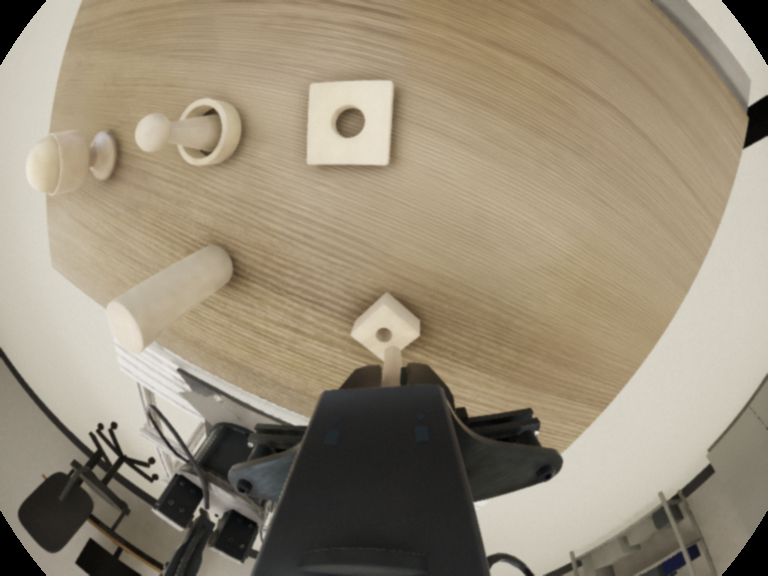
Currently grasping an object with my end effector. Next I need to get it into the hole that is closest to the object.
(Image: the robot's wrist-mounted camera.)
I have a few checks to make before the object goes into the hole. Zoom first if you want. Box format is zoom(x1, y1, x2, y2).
zoom(360, 320, 460, 420)
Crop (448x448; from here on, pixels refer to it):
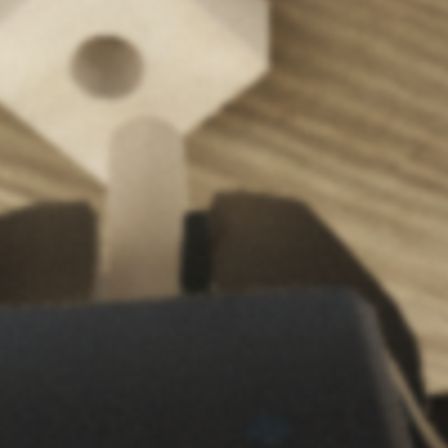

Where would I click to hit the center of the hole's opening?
(107, 69)

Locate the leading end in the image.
(145, 143)

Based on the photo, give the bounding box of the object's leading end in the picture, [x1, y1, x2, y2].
[107, 112, 183, 173]

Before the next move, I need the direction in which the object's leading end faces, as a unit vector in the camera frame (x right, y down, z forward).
[0.01, -0.40, 0.92]

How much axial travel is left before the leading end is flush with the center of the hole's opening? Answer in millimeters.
19 mm

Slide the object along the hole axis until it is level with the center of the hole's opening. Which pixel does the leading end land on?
(157, 57)

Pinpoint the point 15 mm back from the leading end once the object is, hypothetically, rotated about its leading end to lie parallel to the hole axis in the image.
(135, 223)

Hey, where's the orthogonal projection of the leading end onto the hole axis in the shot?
(90, 155)

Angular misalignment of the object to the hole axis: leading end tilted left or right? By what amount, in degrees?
5° left

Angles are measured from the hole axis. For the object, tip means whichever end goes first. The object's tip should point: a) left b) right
b

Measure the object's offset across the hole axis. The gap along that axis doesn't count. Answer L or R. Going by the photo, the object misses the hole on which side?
R

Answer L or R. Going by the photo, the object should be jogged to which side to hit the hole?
L

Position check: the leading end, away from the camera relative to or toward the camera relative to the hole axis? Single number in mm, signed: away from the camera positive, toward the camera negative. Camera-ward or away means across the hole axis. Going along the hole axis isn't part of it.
-3

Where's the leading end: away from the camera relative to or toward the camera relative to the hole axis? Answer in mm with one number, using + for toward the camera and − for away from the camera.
3

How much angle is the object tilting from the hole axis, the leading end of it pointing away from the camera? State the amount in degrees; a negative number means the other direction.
1

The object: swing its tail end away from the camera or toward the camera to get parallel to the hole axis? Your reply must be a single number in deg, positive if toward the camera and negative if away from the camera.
-1
